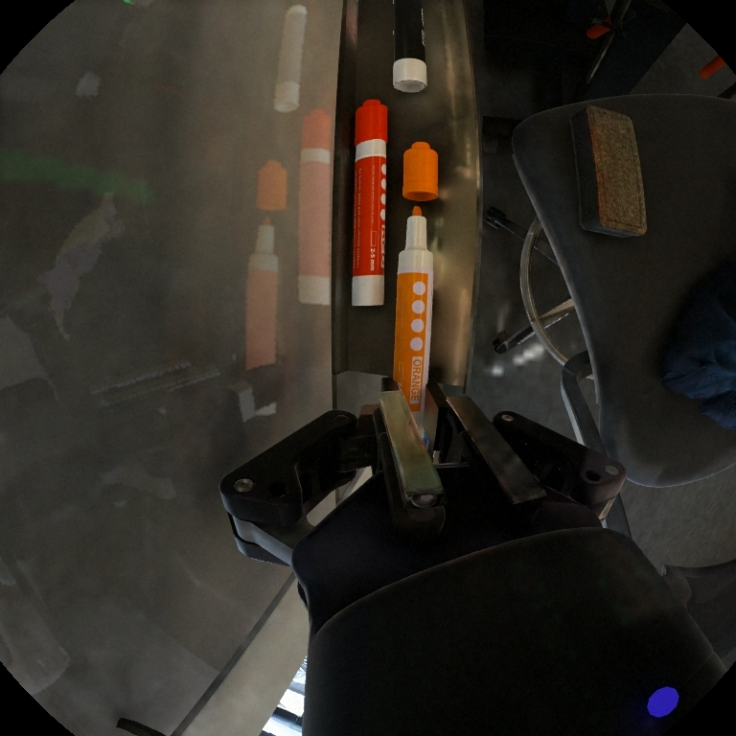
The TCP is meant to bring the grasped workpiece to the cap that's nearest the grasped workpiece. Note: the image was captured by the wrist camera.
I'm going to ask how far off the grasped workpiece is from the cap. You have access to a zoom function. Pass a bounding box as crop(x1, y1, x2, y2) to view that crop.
crop(380, 150, 480, 250)
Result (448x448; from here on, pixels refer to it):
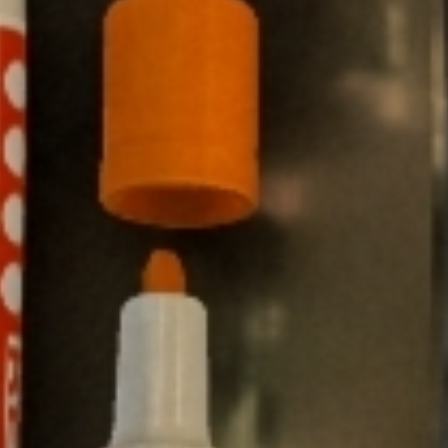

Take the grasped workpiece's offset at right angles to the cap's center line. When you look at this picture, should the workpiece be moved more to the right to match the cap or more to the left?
right

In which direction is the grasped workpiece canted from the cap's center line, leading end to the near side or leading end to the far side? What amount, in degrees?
Far side, 6.0°

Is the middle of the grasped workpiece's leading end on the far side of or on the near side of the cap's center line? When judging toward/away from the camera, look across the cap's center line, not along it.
Near side
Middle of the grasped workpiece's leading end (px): (164, 253)
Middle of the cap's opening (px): (179, 205)
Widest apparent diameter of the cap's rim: 121 px
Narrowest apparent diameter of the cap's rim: 36 px
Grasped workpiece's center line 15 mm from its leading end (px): (164, 377)
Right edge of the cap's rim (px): (240, 208)
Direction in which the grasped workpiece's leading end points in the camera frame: [0.03, -0.99, -0.12]
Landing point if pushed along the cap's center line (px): (165, 193)
